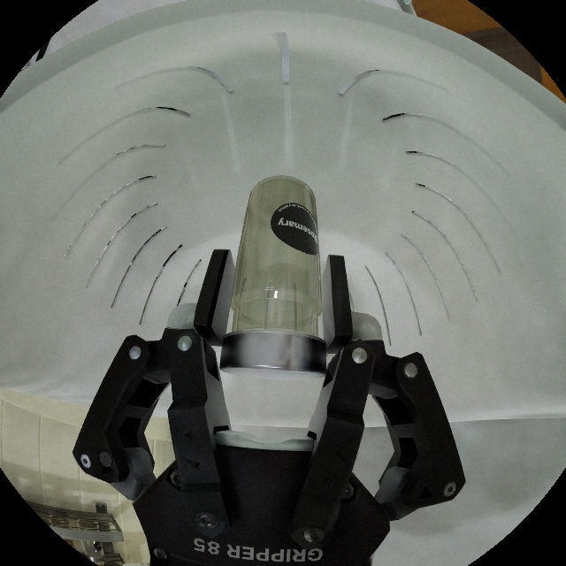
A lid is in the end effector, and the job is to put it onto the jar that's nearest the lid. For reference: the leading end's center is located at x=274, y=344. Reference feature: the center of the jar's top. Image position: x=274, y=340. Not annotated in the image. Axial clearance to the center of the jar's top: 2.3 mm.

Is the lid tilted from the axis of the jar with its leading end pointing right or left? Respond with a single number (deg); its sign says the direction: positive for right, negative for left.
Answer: 0
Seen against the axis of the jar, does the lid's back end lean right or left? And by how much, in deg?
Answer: 0°
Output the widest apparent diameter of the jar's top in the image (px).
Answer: 88 px
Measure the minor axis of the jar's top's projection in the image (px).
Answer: 23 px
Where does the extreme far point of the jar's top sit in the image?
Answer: x=274, y=349
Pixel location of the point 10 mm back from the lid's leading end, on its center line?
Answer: x=273, y=367
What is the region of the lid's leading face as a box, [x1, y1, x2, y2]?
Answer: [222, 328, 327, 354]
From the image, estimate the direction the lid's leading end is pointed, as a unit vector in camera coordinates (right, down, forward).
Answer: [0.04, -0.88, 0.48]
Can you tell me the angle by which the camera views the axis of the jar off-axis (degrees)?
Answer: 75°
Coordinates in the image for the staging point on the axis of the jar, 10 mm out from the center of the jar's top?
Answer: x=273, y=362
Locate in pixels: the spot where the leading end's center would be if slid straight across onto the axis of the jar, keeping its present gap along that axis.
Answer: x=274, y=345
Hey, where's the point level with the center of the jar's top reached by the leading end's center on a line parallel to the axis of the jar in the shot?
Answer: x=274, y=339
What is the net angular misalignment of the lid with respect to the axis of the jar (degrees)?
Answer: 1°
